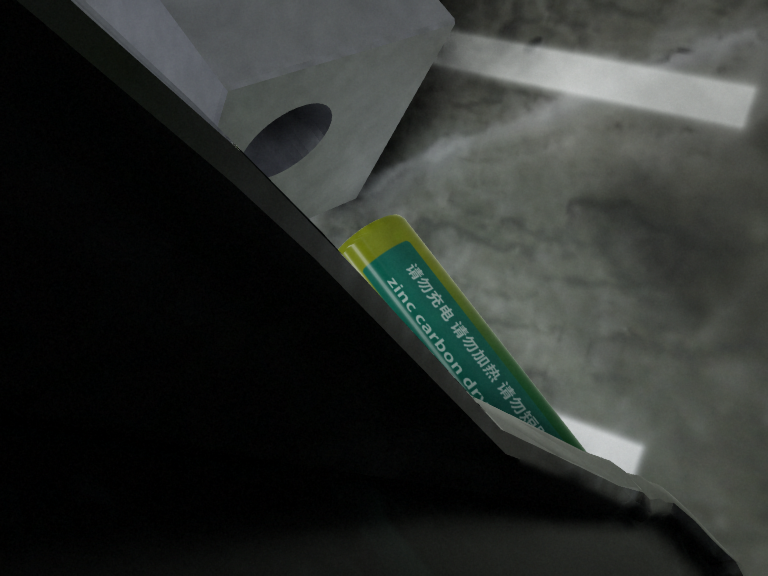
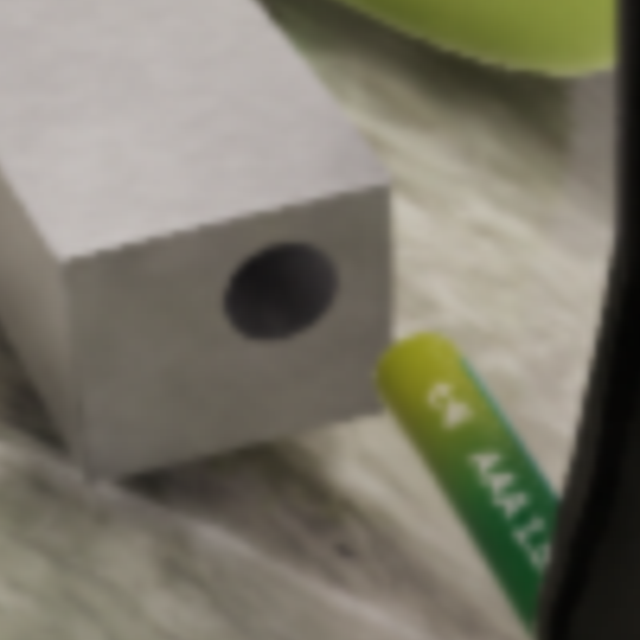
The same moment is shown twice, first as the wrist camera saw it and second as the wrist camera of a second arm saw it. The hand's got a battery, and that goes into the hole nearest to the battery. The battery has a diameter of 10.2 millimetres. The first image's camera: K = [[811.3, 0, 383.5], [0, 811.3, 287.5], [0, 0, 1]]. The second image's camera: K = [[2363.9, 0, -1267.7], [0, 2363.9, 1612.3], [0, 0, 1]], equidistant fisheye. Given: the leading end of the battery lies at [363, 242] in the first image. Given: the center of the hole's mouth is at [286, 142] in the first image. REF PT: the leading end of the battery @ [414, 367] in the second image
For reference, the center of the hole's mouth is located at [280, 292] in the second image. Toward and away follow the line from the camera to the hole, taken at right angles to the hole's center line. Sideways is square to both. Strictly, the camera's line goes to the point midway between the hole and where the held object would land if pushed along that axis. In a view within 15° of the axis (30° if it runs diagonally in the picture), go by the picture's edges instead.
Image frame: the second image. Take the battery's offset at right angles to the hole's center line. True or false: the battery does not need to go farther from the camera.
False
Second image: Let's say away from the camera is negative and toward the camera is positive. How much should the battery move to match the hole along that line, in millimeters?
-1 mm
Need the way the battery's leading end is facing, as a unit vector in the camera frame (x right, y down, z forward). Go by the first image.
[-0.58, -0.77, 0.25]
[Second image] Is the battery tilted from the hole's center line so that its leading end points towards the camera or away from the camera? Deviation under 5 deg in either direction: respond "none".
none
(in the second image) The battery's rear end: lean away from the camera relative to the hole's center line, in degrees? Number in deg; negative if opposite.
0
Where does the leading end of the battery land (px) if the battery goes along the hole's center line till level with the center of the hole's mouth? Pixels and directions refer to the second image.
[335, 247]
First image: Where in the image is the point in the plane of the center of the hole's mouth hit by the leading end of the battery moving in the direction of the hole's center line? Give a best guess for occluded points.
[270, 117]
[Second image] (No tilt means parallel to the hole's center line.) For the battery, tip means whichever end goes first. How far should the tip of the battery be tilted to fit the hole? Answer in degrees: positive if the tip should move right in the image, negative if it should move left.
+2°
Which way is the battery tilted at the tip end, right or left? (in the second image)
Left
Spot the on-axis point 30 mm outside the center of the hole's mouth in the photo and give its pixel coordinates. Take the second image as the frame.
[405, 494]
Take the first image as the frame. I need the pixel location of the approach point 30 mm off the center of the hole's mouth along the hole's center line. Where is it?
[430, 336]
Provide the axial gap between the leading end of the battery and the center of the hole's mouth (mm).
19
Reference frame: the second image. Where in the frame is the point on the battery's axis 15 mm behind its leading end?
[485, 472]
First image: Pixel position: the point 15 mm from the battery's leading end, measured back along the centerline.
[446, 351]
